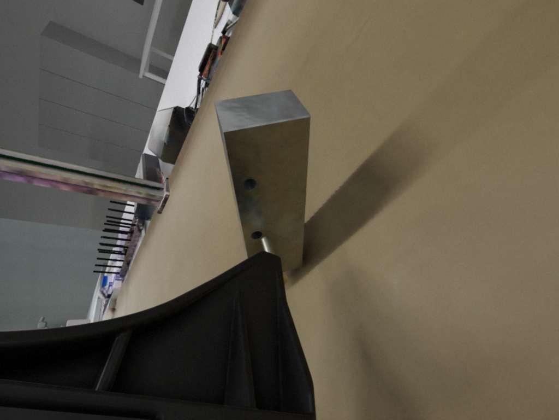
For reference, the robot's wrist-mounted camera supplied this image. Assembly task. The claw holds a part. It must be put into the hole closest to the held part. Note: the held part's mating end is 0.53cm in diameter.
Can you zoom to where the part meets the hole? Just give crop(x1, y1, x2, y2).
crop(210, 200, 310, 300)
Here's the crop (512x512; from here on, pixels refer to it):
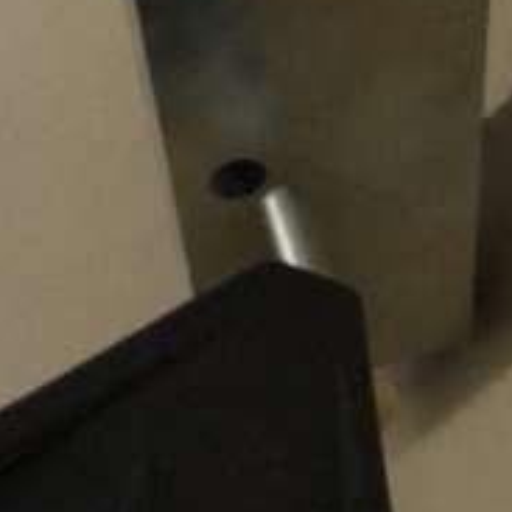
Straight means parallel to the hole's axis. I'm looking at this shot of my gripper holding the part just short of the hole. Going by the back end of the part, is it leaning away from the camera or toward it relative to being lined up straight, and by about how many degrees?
Away from the camera, 10.2°
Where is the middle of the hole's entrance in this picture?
(237, 179)
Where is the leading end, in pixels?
(279, 195)
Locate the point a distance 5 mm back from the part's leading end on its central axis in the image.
(292, 233)
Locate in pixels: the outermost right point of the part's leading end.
(302, 187)
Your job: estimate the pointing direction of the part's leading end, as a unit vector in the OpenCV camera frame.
[-0.32, -0.79, 0.52]
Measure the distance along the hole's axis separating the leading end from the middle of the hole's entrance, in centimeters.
0.45 cm
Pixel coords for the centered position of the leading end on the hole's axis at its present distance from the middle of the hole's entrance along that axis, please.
(247, 209)
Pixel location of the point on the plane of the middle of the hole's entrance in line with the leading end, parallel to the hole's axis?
(270, 165)
